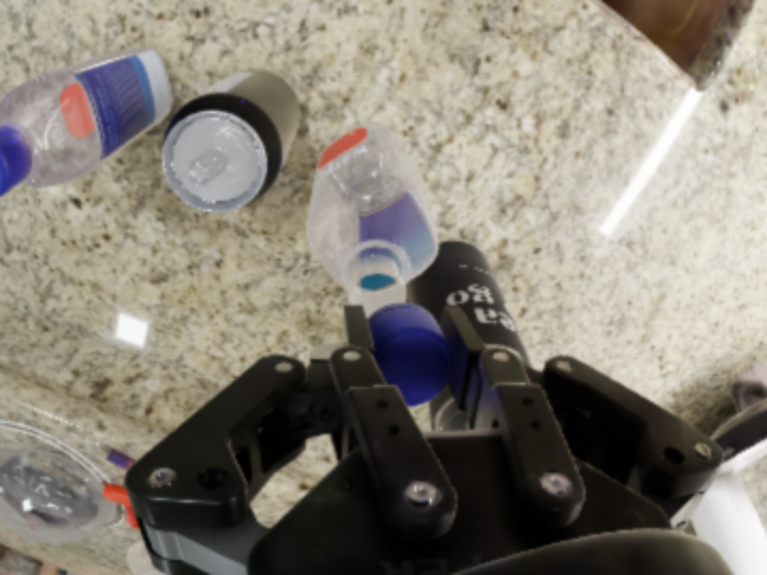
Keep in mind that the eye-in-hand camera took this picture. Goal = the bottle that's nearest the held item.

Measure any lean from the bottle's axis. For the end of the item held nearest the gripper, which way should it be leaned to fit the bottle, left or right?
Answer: left
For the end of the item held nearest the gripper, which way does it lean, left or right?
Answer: right
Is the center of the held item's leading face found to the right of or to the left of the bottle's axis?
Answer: right
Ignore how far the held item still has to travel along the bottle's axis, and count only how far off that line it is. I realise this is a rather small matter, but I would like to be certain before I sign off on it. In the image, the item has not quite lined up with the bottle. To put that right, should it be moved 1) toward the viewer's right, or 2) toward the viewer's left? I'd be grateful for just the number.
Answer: 2
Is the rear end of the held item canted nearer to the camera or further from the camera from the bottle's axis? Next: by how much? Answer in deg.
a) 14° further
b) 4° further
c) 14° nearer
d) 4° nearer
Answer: c
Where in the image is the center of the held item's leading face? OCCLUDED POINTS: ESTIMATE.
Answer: (399, 341)
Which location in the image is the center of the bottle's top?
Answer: (377, 295)
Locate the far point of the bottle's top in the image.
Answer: (379, 318)
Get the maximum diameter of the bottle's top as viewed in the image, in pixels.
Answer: 59
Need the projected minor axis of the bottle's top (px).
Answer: 48
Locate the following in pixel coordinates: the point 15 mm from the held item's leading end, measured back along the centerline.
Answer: (406, 360)
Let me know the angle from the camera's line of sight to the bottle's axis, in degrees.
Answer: 35
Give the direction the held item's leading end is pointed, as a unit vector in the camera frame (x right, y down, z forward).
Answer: [-0.03, -0.39, 0.92]
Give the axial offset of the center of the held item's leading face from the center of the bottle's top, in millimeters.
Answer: 33.4
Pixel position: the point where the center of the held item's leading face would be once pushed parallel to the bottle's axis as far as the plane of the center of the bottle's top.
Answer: (393, 290)
